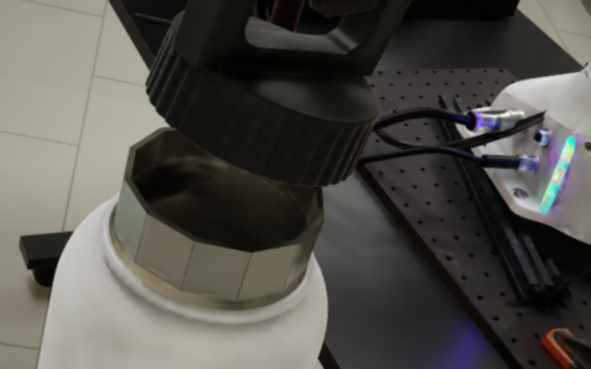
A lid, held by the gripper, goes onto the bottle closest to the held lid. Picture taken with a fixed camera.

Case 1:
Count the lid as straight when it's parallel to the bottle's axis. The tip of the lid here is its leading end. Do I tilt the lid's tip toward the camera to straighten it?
No.
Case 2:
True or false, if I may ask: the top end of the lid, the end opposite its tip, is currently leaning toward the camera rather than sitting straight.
False
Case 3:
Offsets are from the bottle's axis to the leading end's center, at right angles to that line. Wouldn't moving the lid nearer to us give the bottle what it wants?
Yes
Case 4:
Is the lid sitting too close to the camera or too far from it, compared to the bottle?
Too far
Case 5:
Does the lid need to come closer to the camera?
Yes.
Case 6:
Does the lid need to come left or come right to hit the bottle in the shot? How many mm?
Left, 2 mm
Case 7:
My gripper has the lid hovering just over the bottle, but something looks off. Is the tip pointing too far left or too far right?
Too far left.
